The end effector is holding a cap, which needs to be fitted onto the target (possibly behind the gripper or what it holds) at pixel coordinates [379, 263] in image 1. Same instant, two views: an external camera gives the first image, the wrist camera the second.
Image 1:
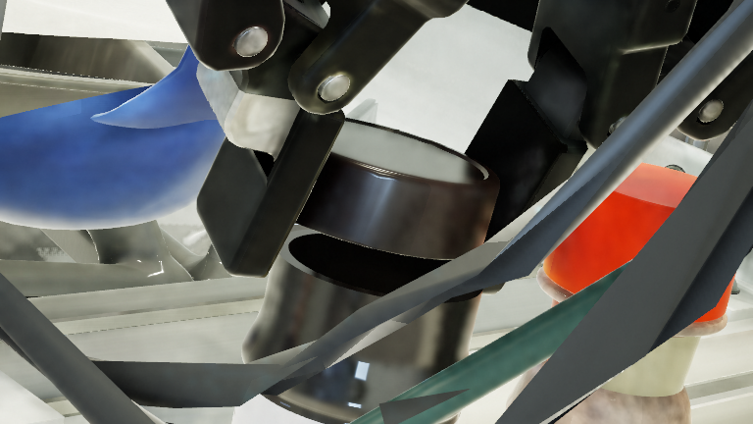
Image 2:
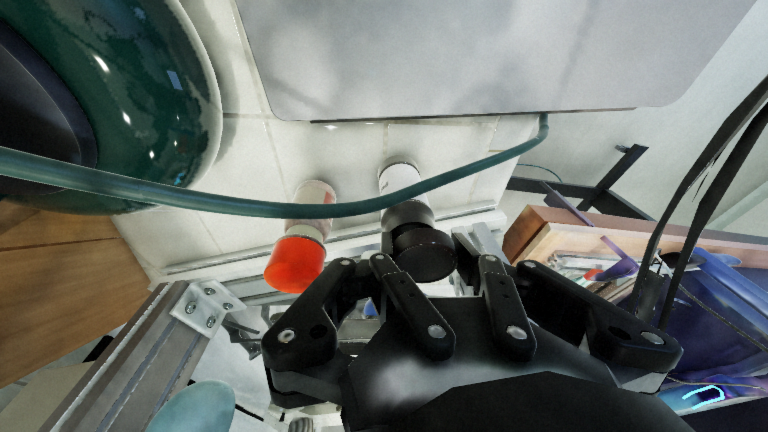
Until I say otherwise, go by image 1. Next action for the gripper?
Swing the cap's tail end 4° left and 2° towards the camera, pivoting on its leading end. Shift the cap 4.6 mm right and 4.5 mm away from the camera. Then push it straight on.
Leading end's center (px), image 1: (363, 217)
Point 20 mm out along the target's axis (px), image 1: (401, 162)
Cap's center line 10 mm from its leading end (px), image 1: (378, 166)
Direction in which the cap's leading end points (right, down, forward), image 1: [-0.26, 0.94, 0.22]
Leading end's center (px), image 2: (422, 249)
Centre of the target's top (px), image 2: (411, 241)
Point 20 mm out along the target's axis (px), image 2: (415, 263)
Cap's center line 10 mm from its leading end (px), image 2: (423, 261)
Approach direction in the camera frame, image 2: [-0.06, -0.65, 0.76]
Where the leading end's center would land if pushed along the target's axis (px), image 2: (419, 240)
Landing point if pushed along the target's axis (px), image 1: (354, 265)
